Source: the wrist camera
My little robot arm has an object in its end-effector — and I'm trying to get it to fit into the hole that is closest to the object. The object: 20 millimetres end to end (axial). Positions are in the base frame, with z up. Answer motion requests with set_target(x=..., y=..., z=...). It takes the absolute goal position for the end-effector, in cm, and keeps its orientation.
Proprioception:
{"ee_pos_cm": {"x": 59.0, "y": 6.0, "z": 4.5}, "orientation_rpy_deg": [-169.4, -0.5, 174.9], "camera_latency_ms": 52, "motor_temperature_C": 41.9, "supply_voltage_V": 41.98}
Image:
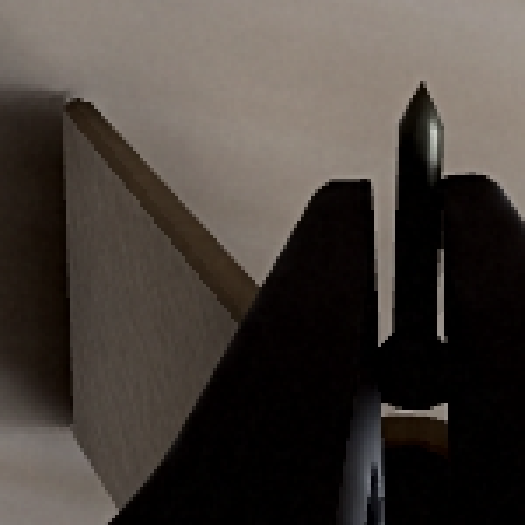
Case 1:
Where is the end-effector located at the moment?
{"x": 59.0, "y": 6.0, "z": 4.5}
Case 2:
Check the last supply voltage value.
41.98 V
